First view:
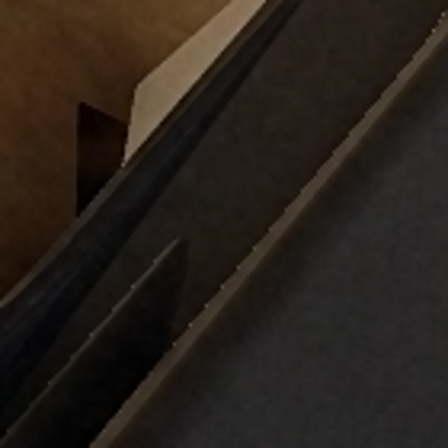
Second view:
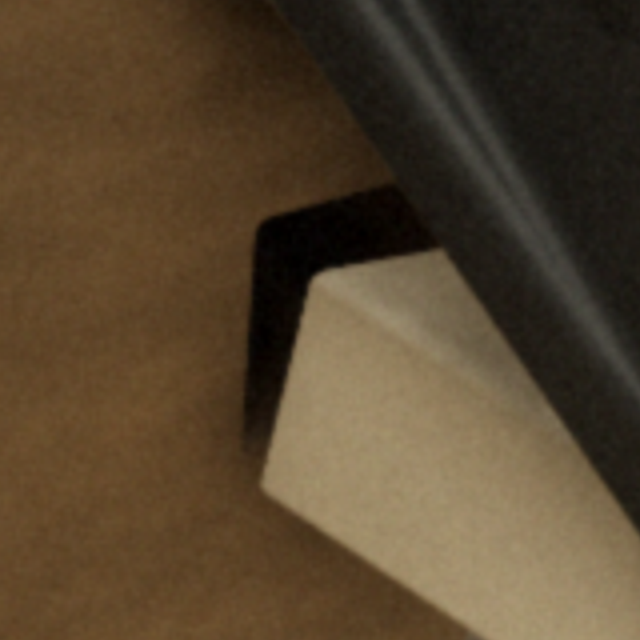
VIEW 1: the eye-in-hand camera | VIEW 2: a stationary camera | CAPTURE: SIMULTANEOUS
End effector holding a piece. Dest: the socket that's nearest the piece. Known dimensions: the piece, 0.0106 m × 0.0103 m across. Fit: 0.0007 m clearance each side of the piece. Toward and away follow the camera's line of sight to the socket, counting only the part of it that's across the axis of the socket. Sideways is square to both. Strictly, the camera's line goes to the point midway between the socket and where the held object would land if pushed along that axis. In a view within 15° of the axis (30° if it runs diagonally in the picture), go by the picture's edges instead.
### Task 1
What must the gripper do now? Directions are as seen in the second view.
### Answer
Turn the piece 8 deg anticlockwise, as seen from its tail end. Shift the piece 2 mm toward the top of the picture. Then guide it straight in.
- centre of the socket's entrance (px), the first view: (152, 206)
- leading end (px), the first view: (188, 181)
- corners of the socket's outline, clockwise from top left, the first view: (78, 99), (219, 172), (227, 315), (75, 243)
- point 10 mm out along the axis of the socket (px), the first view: (255, 117)
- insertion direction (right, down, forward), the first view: [-0.67, 0.59, 0.44]
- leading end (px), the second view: (398, 354)
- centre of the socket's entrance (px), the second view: (383, 299)
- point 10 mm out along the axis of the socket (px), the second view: (571, 415)
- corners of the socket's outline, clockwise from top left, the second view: (255, 220), (516, 149), (484, 361), (240, 461)
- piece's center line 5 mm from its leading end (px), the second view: (491, 414)
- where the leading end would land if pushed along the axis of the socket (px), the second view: (356, 328)
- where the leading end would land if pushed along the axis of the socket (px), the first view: (166, 200)

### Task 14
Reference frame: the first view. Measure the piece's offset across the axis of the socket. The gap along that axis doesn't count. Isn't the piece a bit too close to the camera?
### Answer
No

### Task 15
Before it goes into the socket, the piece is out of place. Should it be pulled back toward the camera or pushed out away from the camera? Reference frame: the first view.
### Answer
Pulled back
